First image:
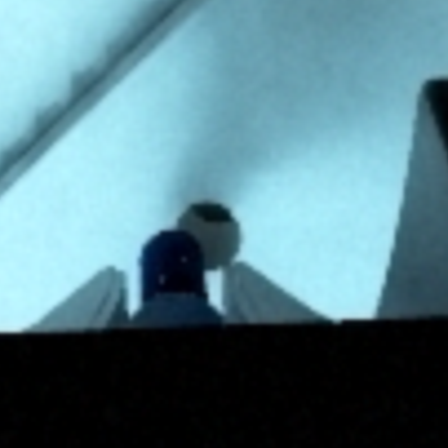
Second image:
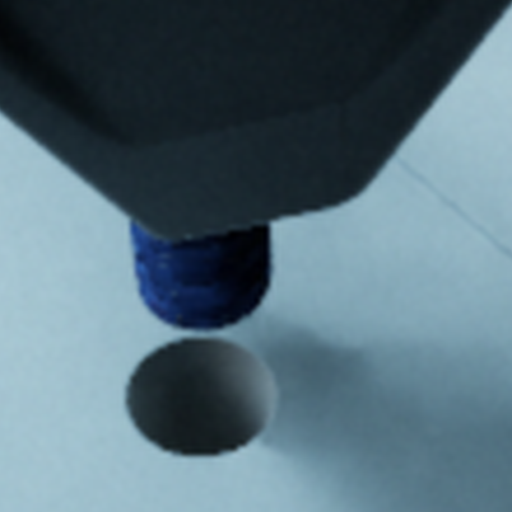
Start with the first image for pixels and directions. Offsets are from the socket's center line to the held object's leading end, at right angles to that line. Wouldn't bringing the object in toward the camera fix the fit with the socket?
Yes

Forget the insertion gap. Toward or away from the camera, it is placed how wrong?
Too far away from the camera

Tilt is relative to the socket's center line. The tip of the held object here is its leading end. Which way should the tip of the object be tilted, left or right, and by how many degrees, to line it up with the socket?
Right, 7.5 degrees

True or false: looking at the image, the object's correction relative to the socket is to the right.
True

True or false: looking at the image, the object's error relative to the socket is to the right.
False
